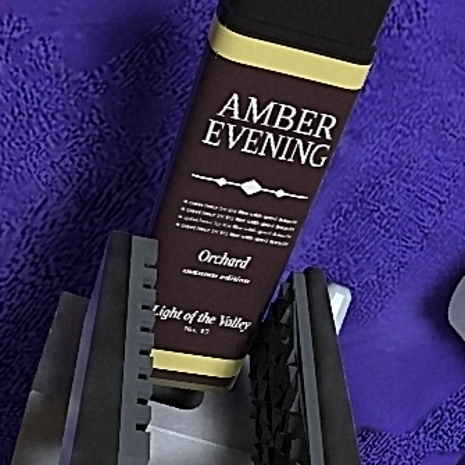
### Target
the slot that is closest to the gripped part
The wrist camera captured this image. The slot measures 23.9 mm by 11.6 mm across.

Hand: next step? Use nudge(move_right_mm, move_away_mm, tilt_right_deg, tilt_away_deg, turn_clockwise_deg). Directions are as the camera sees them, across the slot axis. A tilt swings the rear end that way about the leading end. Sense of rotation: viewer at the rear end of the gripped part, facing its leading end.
nudge(-4.5, -1.8, 3, -6, 10)
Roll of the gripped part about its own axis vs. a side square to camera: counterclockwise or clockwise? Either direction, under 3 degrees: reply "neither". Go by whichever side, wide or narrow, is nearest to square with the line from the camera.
Counterclockwise
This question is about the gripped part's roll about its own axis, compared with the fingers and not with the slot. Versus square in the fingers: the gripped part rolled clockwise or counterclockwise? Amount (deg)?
Counterclockwise, 2 degrees
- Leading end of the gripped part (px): (171, 368)
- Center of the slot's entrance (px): (142, 372)
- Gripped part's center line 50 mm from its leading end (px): (259, 132)
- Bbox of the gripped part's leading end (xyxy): [109, 342, 232, 395]
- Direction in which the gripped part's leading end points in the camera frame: [-0.26, 0.78, 0.57]
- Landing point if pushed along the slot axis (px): (168, 375)
